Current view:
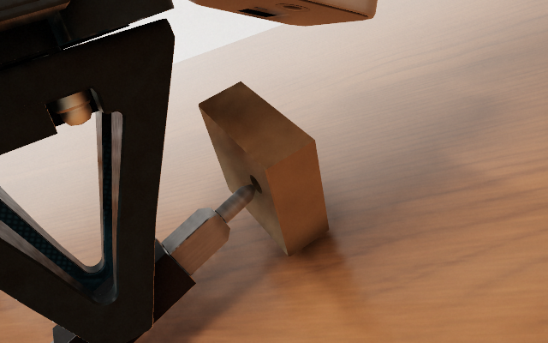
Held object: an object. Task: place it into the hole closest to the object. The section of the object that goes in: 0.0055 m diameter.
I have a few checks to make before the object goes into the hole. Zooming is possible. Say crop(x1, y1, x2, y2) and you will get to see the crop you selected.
crop(140, 150, 280, 290)
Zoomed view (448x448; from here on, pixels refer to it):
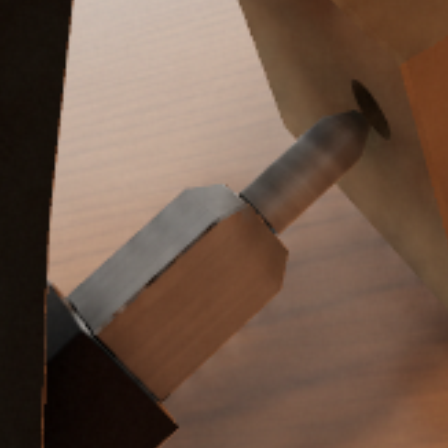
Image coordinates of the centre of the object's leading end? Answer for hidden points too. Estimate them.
(364, 117)
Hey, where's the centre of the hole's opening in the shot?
(371, 109)
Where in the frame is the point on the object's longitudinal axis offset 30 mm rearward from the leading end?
(128, 335)
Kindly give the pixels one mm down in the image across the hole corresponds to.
10.4
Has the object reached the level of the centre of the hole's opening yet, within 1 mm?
yes
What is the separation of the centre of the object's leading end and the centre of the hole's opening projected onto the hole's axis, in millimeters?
0.6 mm
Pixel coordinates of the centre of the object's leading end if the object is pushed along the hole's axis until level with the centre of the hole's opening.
(369, 114)
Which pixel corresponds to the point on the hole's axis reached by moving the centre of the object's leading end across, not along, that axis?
(365, 113)
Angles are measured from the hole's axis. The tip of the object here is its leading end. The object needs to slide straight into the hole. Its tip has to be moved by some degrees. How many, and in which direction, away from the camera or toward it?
4.2 degrees, away from the camera.
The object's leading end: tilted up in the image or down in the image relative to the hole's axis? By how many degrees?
up, 11.1°
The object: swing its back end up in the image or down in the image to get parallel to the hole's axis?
up
